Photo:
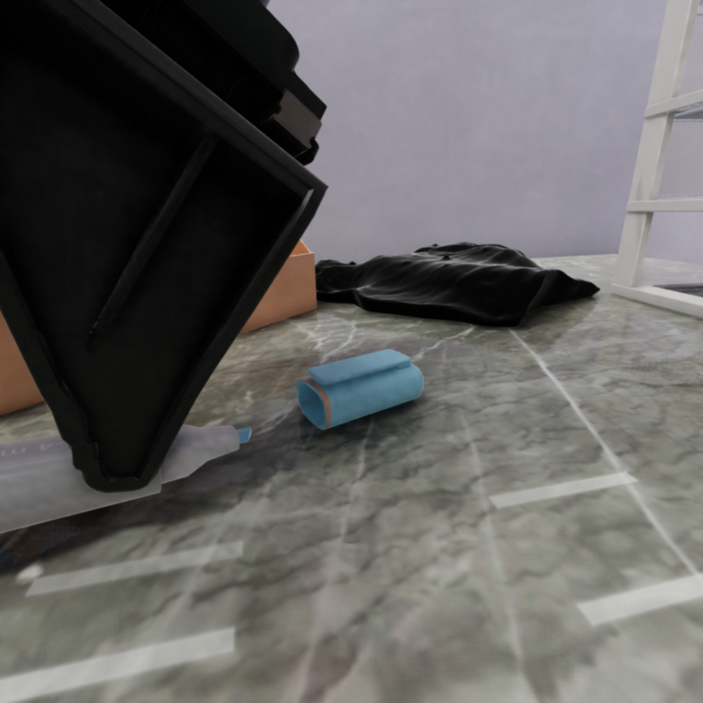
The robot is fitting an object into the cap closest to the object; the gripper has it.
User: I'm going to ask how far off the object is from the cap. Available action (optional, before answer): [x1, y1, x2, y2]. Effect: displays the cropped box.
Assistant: [140, 290, 390, 540]
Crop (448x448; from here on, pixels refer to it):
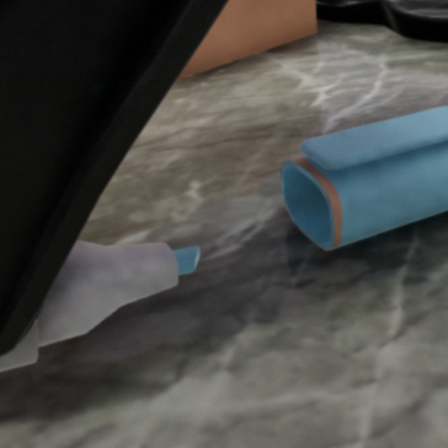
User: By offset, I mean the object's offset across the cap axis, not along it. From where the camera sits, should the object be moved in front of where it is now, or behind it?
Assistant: behind
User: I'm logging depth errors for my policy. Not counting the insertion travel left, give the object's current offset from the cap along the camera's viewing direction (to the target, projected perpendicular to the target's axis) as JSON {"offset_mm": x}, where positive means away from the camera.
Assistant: {"offset_mm": -8.4}
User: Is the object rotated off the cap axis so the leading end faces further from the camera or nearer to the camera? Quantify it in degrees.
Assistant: 6° further
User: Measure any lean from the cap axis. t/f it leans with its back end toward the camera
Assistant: true
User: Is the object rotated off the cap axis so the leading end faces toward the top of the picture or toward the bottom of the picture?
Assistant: Down
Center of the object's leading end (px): (202, 254)
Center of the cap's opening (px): (305, 204)
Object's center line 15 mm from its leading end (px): (111, 273)
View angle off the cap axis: 68°
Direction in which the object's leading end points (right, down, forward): [0.82, -0.08, 0.57]
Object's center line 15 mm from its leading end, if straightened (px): (111, 282)
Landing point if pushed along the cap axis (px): (327, 216)
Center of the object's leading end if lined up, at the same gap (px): (186, 239)
